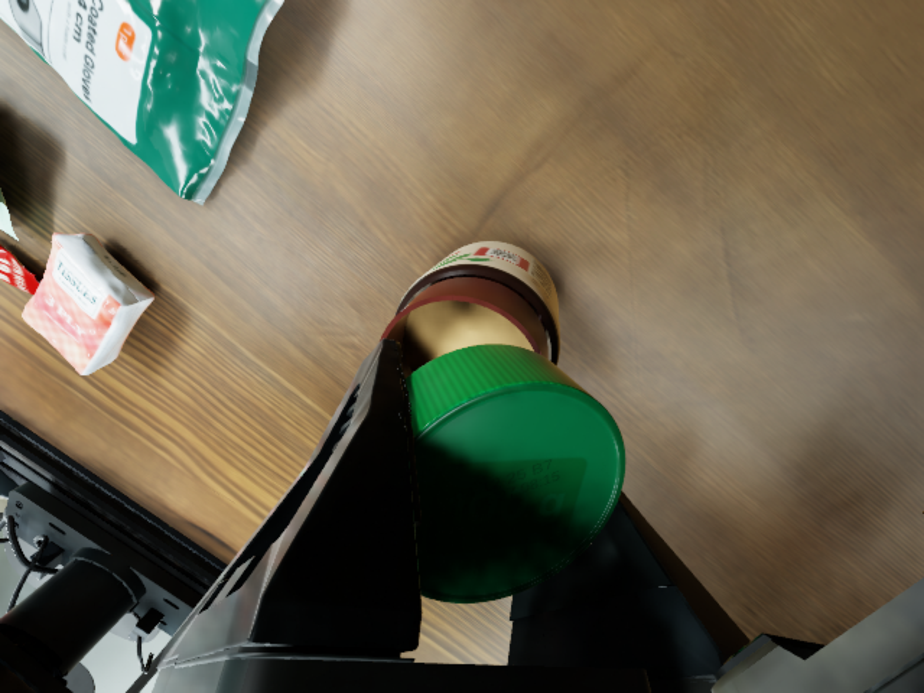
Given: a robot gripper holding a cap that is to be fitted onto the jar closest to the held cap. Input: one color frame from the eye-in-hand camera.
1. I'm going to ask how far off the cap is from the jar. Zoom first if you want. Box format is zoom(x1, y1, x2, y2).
zoom(200, 130, 660, 590)
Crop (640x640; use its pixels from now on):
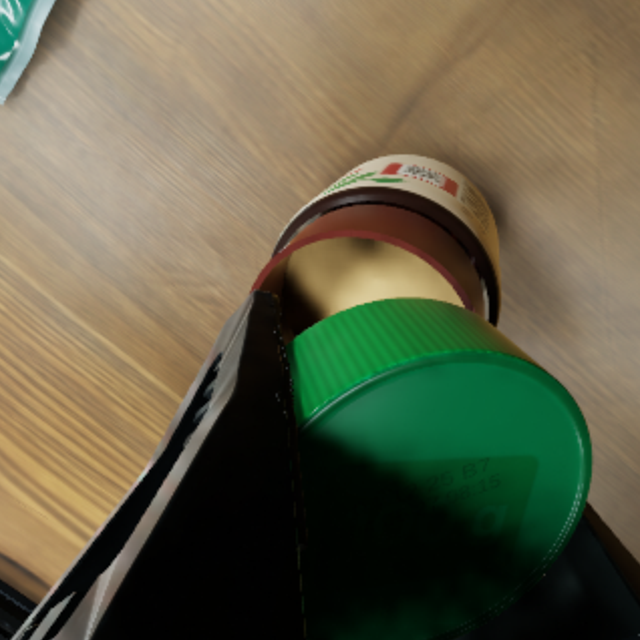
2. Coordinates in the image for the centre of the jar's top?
(358, 347)
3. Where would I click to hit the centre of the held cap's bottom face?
(389, 442)
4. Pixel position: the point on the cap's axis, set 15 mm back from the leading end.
(413, 487)
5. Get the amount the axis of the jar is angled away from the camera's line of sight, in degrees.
32.4
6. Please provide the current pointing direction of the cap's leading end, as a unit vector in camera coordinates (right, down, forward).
[-0.28, -0.35, 0.90]
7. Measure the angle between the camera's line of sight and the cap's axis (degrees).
39.9
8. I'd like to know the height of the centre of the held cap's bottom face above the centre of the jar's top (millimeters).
19
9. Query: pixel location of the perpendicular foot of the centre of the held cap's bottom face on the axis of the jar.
(338, 389)
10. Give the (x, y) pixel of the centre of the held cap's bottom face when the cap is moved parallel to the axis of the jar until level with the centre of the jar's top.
(402, 394)
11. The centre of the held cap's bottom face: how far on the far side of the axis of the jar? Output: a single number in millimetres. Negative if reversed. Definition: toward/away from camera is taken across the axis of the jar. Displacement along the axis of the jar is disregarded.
9
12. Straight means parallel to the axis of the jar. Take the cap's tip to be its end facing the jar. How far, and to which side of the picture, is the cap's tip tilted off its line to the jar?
26.1° to the left
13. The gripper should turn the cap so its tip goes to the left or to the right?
So the tip goes to the right.
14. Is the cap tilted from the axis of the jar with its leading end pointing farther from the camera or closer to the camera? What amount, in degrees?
12.5° farther
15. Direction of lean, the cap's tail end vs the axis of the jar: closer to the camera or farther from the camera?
closer
